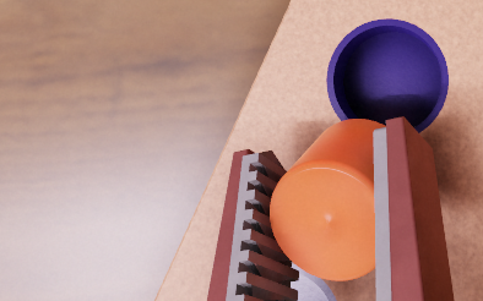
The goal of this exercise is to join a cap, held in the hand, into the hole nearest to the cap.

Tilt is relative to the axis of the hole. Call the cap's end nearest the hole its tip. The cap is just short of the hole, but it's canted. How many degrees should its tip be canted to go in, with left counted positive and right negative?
+9°
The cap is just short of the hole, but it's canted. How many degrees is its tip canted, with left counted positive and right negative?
-9°
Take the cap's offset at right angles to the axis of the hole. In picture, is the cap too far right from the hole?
No
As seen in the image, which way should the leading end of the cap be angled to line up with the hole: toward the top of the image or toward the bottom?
bottom
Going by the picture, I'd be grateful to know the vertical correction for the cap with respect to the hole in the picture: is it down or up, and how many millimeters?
Up, 22.5 mm
